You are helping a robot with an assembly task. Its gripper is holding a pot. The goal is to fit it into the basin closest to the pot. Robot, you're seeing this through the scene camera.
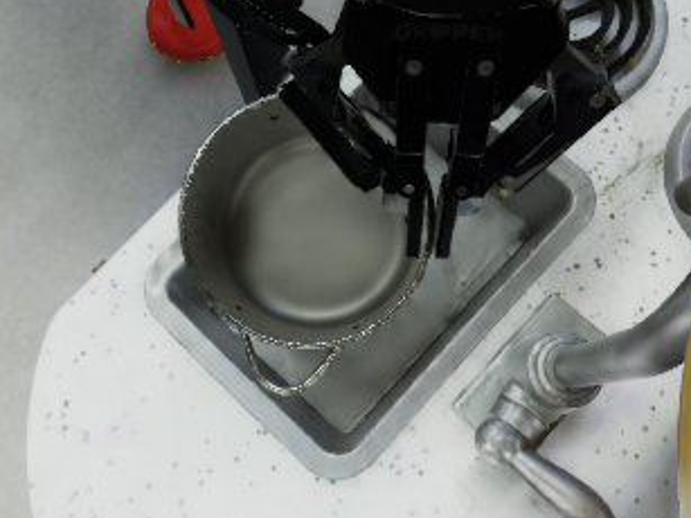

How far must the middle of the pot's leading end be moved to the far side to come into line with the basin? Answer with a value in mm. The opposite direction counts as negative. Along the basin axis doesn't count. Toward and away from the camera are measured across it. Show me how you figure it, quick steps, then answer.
Leading end at (319, 230), basin at (368, 242)
Gap along the axis ≈ 24.0 mm
Pushed straight in, it lands at (322, 242)
Its miss has a component of 8.5 px to the far side
Scale that way ≈ 1.5 px/mm
Offset = 8.5 / 1.5 = 5.7 mm
Answer: -5.7
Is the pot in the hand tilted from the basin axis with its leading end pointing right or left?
right
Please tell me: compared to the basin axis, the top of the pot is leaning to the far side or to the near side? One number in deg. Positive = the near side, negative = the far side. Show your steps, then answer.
Leading end at (319, 230)
50 mm back along its center line: (308, 222)
If it were straight, that would be at (310, 199)
The difference has a component of 20.8 px to the near side
At about 1.82 px/mm, that's 20.8 / 1.82 = 11.4 mm
Its top leans asin(11.4 / 50) = 13° that way, so its leading end points to the far side
Answer: 13
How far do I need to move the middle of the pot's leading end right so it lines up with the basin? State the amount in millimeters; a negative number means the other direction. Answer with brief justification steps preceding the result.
Leading end at (319, 230), basin at (368, 242)
Gap along the axis ≈ 24.0 mm
Pushed straight in, it lands at (322, 242)
Its miss has a component of 45.1 px left
Scale that way ≈ 1.57 px/mm
Offset = 45.1 / 1.57 = 28.7 mm
Answer: 28.7
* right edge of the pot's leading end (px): (405, 214)
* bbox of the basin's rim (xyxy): [155, 48, 583, 467]
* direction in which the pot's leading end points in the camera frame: [0.08, -0.03, 1.00]
